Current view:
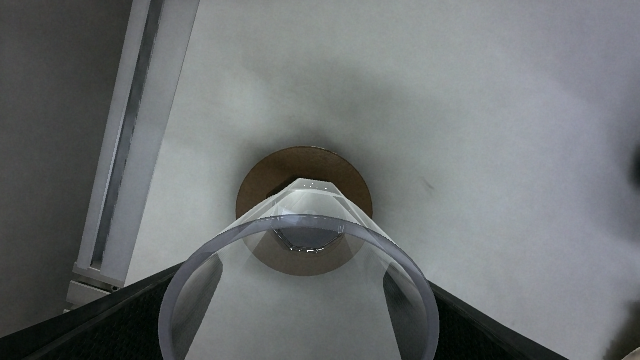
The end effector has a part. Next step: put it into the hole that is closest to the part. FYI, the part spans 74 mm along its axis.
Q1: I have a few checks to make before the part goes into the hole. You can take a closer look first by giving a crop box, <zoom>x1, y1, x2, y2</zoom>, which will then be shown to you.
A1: <zoom>150, 70, 440, 360</zoom>
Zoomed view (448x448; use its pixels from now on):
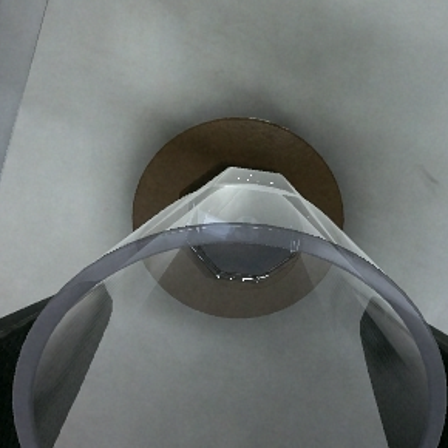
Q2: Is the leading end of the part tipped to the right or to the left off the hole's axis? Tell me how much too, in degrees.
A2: 0°
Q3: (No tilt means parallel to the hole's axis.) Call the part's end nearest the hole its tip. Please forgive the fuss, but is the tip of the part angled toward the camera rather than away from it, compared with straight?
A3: Yes
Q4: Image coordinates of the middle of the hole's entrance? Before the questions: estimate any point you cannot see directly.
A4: [238, 225]
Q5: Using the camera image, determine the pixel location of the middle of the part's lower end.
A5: [246, 227]
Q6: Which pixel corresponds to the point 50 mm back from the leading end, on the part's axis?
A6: [241, 316]
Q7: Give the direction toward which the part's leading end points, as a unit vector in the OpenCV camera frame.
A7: [-0.02, -0.22, 0.98]
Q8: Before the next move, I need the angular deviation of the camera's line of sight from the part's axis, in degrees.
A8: 23°
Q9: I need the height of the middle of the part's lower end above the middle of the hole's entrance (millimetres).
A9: 3.3 mm
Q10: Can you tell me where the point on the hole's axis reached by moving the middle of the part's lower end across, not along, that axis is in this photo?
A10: [238, 228]
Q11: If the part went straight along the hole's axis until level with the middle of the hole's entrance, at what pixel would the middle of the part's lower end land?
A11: [247, 224]
